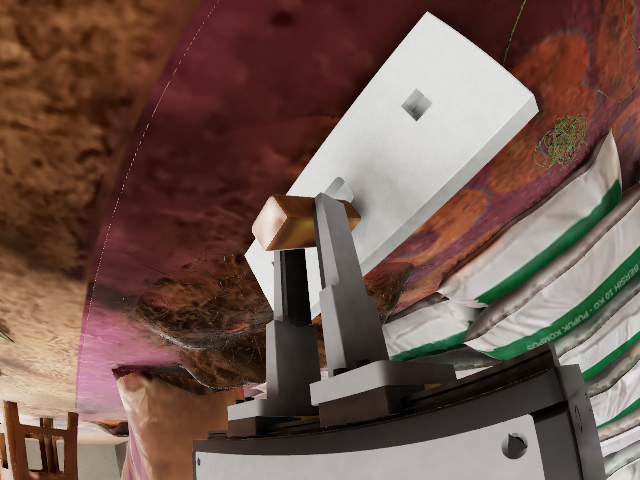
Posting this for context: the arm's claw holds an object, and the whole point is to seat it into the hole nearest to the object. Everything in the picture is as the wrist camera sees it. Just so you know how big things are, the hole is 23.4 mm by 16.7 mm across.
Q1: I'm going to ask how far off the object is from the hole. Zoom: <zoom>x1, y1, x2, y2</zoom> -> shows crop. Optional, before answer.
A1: <zoom>230, 140, 410, 320</zoom>
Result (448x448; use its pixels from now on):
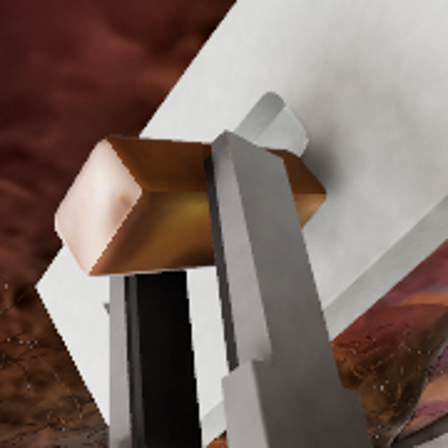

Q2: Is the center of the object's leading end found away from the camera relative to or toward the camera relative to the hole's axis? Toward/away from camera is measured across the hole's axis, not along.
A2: Toward

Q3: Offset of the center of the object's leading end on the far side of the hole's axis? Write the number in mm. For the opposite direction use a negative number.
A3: -8.0

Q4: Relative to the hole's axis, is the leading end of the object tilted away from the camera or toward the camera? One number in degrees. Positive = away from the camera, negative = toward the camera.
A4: 2

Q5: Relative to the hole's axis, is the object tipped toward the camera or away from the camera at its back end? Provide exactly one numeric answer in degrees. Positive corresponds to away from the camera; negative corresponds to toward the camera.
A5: -2

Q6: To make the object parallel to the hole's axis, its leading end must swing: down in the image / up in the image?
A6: Up

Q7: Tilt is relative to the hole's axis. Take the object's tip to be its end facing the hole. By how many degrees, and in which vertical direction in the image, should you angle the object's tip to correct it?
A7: 4° up

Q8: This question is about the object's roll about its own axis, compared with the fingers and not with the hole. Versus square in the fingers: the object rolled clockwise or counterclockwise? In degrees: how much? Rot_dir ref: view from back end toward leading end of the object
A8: 13° counterclockwise

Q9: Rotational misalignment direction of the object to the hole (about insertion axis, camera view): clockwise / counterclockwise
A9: counterclockwise
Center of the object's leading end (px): (286, 206)
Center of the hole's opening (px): (261, 148)
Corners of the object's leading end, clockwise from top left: (295, 148), (334, 194), (278, 262), (242, 216)
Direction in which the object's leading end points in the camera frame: [0.65, -0.05, 0.76]
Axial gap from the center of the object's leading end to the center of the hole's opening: 2.4 mm
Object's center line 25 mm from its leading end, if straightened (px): (204, 215)
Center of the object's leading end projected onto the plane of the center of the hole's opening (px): (293, 205)
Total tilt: 4°
